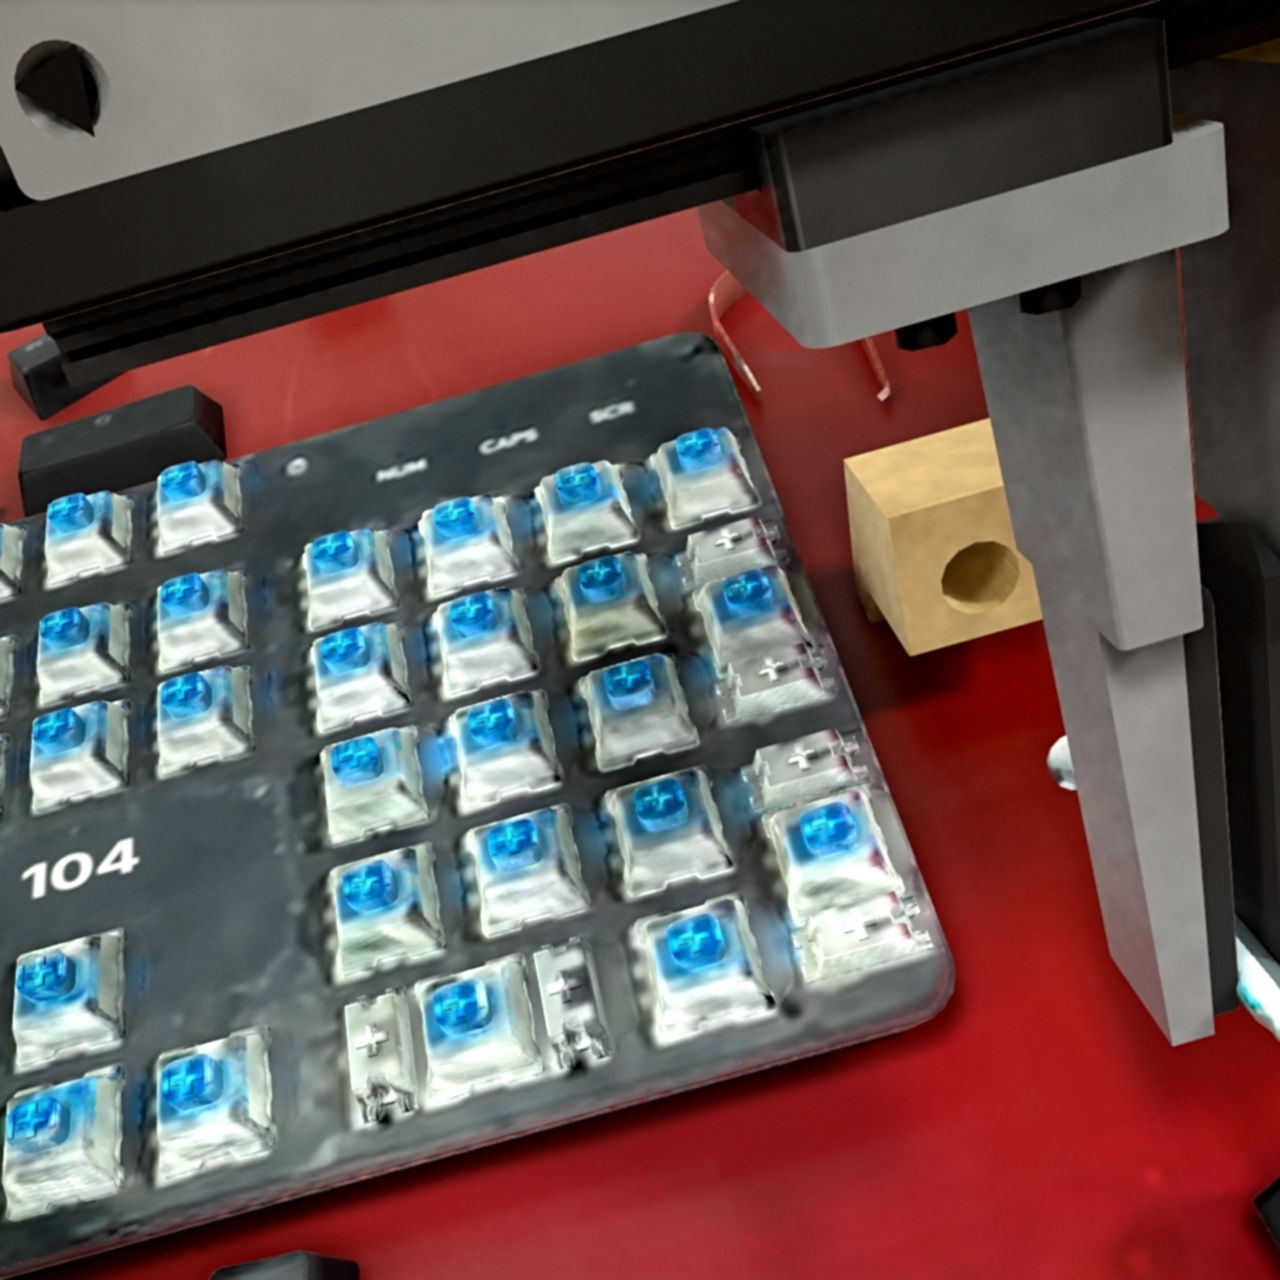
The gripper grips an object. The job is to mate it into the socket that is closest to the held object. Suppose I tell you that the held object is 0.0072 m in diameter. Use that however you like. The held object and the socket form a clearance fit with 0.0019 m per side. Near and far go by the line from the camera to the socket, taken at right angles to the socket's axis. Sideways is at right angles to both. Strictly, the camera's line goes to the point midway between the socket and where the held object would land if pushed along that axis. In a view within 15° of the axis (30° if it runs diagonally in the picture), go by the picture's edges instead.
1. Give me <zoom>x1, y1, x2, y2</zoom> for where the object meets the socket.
<zoom>800, 450, 1220, 870</zoom>
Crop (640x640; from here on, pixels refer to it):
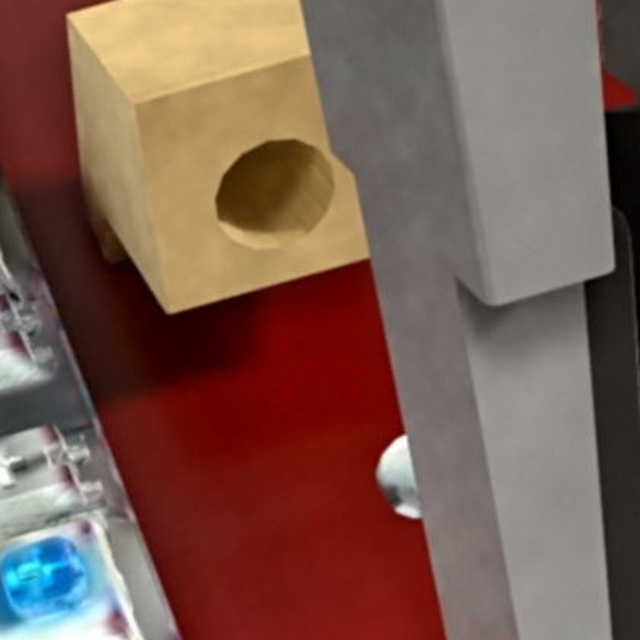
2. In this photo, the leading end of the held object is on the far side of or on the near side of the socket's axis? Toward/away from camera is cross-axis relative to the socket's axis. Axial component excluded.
far side
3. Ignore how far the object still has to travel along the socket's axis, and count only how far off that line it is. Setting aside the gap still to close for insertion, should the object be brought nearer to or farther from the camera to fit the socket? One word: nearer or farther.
nearer
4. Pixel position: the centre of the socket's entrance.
(275, 194)
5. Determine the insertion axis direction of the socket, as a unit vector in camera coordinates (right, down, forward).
[-0.13, -0.47, 0.88]
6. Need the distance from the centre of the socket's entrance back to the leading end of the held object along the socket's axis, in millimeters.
31.7 mm
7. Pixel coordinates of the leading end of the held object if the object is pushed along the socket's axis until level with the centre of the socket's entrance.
(279, 280)
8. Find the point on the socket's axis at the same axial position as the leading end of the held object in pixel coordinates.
(417, 370)
